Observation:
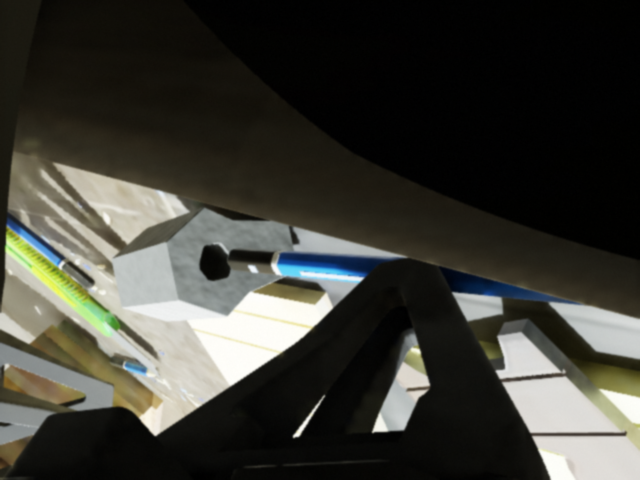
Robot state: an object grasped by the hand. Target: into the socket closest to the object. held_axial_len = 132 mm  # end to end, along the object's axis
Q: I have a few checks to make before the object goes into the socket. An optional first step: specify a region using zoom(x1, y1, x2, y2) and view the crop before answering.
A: zoom(170, 200, 310, 340)
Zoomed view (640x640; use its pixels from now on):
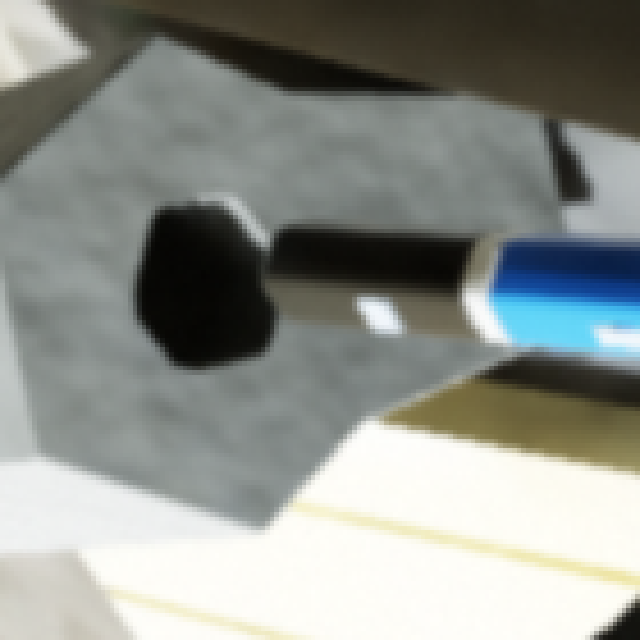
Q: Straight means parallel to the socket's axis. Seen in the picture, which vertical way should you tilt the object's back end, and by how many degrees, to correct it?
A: Up, 10°
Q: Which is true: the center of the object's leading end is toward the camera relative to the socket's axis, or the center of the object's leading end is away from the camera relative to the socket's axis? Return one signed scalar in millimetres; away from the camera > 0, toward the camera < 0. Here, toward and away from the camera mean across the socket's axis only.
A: +2
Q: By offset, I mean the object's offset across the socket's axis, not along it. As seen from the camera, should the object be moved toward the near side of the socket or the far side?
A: near
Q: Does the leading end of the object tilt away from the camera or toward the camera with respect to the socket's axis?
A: Toward
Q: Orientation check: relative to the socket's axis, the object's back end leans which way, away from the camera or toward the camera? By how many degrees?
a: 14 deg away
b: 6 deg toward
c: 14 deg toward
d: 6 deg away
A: d
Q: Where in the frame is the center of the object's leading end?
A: (291, 269)
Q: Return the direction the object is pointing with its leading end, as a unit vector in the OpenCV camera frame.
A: [-0.73, -0.03, 0.68]
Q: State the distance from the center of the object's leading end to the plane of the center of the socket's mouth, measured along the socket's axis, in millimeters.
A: 9 mm
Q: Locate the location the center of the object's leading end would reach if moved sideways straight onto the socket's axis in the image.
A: (271, 270)
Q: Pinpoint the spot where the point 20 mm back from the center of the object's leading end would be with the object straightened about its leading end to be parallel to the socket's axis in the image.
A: (441, 237)
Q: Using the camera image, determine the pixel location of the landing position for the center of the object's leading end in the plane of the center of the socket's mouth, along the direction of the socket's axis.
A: (229, 282)
